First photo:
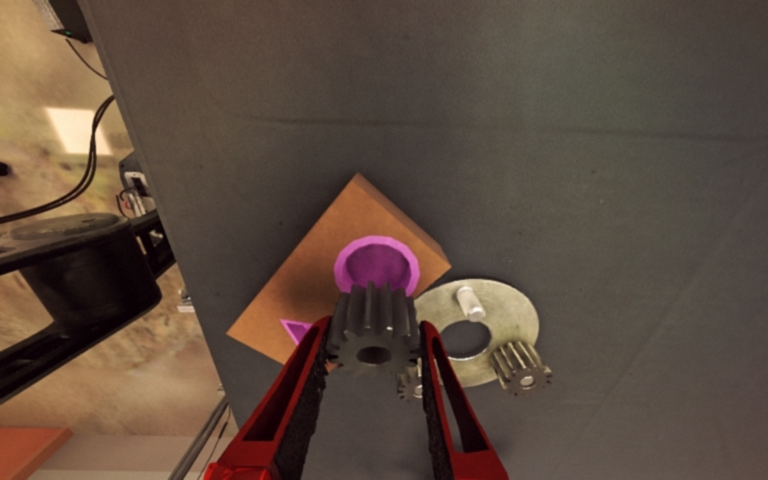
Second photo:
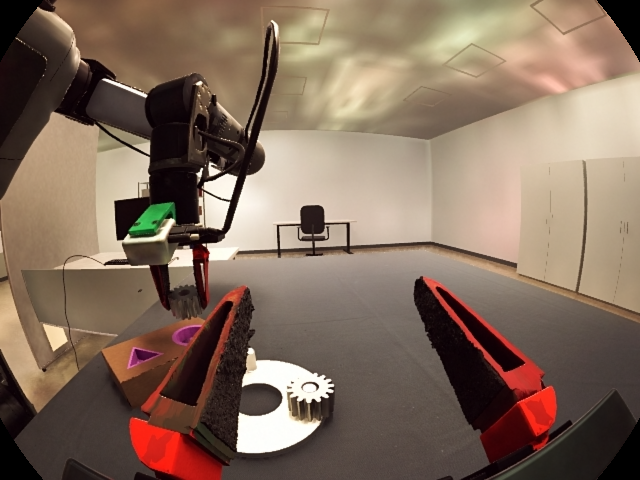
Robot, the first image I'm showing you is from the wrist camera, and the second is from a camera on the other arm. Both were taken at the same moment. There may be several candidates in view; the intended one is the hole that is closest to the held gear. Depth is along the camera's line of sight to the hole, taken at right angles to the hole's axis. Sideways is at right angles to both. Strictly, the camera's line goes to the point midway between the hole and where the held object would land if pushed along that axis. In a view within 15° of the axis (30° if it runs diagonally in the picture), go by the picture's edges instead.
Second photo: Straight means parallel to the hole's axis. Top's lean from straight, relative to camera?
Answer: 10° toward the camera.

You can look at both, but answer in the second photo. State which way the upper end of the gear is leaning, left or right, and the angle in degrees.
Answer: Left, 4 degrees

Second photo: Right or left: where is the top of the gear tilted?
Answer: left

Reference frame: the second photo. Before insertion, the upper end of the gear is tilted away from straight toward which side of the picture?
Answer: Left
